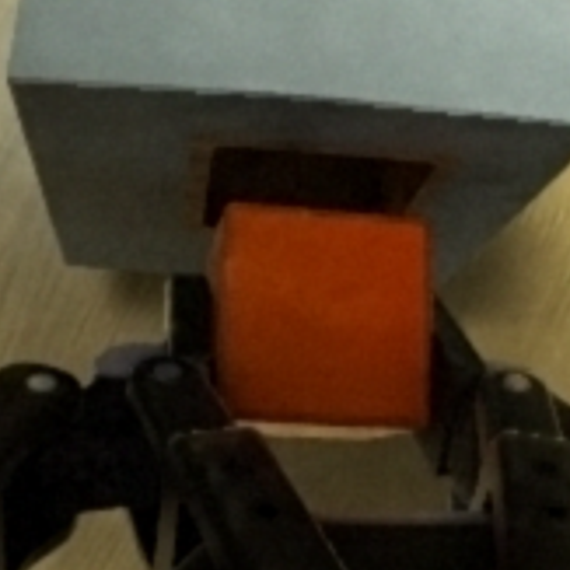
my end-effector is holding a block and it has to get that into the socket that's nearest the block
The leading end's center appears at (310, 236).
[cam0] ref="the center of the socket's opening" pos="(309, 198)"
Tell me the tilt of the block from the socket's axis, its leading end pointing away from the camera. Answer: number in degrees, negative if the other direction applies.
-4

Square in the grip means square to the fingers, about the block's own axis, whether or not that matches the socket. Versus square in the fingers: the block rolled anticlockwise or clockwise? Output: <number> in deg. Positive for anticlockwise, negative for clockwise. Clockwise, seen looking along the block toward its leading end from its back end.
0

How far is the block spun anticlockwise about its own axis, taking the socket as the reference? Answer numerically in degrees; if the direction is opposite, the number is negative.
-2
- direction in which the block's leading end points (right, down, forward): [0.09, -0.96, 0.28]
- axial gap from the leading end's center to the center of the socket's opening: 8.3 mm
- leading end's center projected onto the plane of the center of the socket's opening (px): (310, 198)
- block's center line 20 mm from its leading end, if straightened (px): (308, 332)
